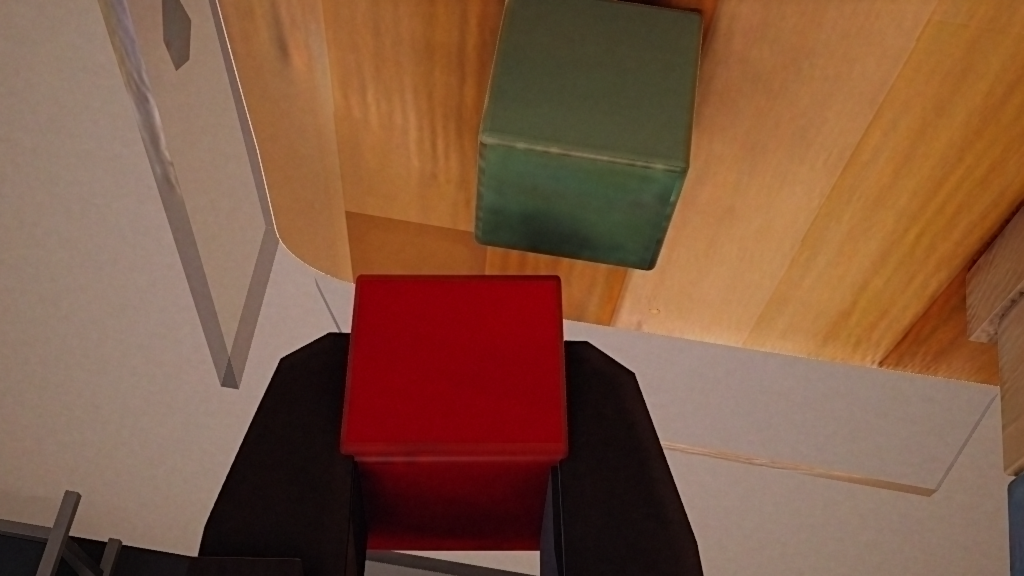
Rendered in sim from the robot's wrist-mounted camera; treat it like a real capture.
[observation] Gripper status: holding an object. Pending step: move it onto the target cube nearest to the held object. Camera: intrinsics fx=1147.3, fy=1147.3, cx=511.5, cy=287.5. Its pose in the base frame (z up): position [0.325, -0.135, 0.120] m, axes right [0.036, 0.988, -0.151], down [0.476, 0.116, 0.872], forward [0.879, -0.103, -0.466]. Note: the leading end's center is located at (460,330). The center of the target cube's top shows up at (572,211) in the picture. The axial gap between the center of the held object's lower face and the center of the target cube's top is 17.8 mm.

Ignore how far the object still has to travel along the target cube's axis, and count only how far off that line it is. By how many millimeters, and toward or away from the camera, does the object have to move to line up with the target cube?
9.5 mm toward the camera.
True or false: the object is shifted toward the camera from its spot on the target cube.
False
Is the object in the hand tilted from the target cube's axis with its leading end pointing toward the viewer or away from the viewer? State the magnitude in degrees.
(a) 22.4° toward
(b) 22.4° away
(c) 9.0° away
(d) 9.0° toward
c
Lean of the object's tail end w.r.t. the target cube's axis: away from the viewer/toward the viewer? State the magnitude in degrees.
Toward, 9.0°
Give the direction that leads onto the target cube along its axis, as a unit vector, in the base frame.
[0.00, 0.00, -1.00]
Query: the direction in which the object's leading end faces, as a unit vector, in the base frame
[0.14, -0.16, -0.98]
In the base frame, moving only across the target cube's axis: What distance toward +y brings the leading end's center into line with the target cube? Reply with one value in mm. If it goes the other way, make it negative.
14.3
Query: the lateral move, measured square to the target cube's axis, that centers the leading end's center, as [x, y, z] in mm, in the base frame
[-7.9, 14.3, 0.0]
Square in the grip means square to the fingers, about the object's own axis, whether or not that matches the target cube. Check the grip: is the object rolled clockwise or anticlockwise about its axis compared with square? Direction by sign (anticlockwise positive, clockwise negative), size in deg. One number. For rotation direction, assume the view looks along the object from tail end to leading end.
1.4
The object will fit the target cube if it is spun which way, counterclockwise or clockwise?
clockwise
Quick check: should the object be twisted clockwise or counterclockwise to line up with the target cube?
clockwise
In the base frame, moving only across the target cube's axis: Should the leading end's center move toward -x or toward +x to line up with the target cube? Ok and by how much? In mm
-x, 7.9 mm
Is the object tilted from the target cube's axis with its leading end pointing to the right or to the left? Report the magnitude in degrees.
Left, 8.4°
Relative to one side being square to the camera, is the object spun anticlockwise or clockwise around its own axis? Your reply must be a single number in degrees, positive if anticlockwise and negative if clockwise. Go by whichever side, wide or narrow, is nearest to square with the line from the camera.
1.7
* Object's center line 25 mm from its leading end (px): (457,483)
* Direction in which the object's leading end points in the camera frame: [-0.01, -0.81, 0.59]
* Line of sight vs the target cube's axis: 58.0°
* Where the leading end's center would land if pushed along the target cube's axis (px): (480,228)
